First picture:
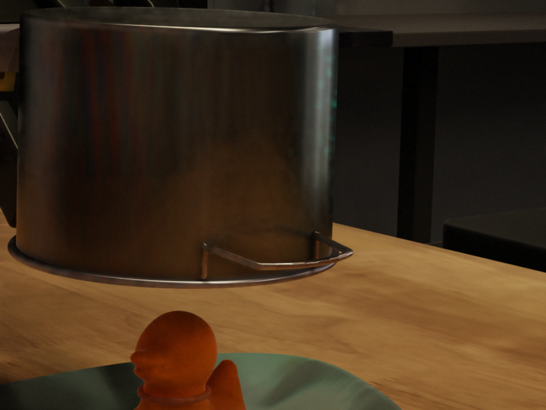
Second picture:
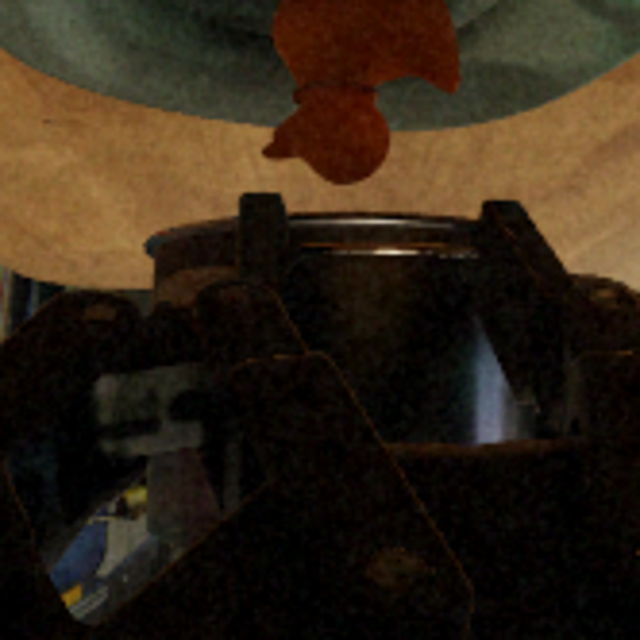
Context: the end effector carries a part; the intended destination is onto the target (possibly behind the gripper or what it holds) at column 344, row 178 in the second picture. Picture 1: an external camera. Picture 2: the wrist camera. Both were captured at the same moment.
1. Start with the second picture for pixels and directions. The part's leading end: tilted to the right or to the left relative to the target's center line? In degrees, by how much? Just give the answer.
0°
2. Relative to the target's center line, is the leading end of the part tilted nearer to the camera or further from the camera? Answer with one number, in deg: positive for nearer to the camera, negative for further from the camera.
1
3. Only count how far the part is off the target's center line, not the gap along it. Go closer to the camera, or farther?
Farther.
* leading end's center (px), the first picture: (174, 252)
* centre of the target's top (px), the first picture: (178, 315)
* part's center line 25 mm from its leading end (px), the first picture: (176, 166)
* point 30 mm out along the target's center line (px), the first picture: (180, 214)
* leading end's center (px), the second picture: (343, 250)
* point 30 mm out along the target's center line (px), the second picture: (343, 299)
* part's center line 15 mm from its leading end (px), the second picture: (343, 312)
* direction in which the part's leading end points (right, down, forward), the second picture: [0.02, -0.96, 0.28]
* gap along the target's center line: 18.5 mm
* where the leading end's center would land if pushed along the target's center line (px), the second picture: (344, 176)
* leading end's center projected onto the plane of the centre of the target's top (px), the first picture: (173, 313)
